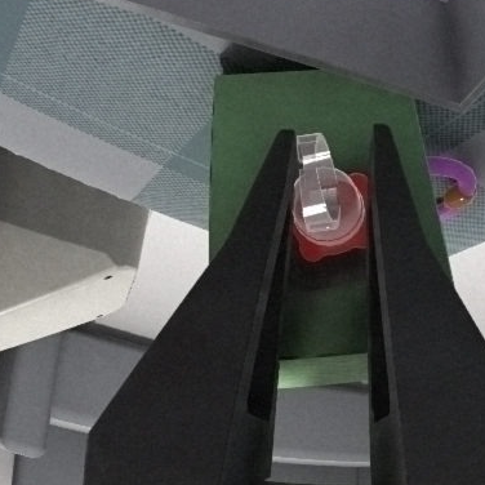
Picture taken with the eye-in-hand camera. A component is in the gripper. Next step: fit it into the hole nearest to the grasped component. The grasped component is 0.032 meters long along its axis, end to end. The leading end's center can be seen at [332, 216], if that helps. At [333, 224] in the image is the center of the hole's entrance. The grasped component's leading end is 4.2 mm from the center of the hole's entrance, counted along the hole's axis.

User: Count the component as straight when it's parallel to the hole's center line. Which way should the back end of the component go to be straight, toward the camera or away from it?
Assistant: Away from the camera, by 9°.
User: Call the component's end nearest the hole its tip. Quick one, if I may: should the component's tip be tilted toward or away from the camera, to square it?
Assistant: Toward
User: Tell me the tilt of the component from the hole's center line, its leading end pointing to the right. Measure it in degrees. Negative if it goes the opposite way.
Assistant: 9
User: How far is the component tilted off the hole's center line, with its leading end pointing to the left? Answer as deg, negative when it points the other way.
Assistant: -9
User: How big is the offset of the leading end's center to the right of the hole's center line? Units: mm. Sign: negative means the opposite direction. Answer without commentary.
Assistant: -0.4
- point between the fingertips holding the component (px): [333, 140]
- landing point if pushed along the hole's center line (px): [332, 223]
